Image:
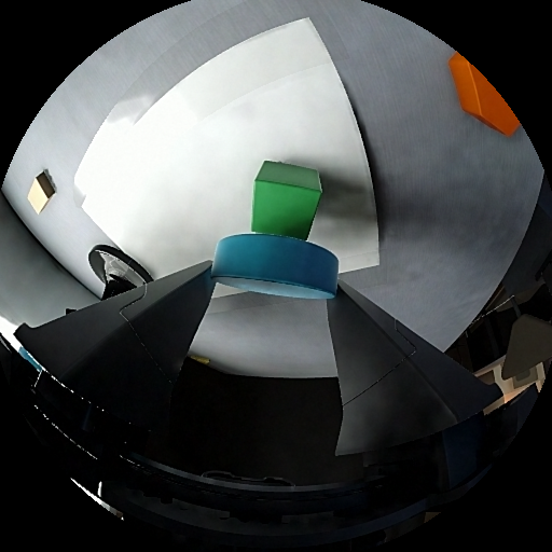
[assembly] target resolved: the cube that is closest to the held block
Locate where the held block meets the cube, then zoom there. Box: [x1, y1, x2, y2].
[180, 140, 360, 320]
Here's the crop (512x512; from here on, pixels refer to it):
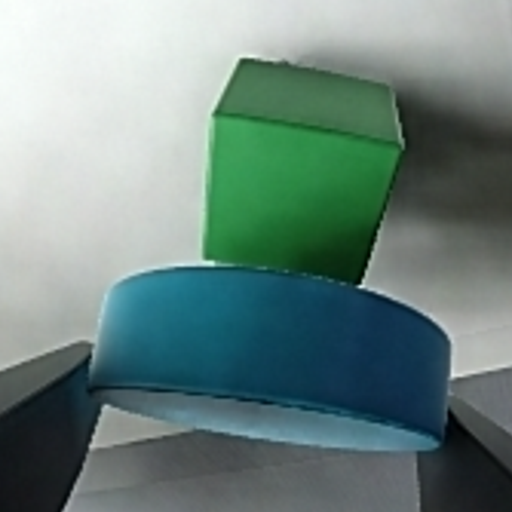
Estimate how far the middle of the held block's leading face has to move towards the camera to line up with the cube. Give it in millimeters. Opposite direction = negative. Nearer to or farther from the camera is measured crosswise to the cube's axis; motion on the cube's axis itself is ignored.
+14.0
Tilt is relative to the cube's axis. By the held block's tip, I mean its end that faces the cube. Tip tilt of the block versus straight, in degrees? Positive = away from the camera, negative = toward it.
-29°
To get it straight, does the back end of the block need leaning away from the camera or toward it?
Toward the camera
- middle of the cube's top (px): x=293, y=208
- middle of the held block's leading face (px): x=277, y=331
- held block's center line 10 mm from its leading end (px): x=267, y=397
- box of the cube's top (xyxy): [198, 111, 407, 290]
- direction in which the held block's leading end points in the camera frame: [0.14, -0.98, 0.16]
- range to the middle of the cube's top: 8.5 cm
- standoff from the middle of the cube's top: 12.1 mm
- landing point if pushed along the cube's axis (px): x=284, y=278
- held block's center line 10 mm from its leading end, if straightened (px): x=269, y=383
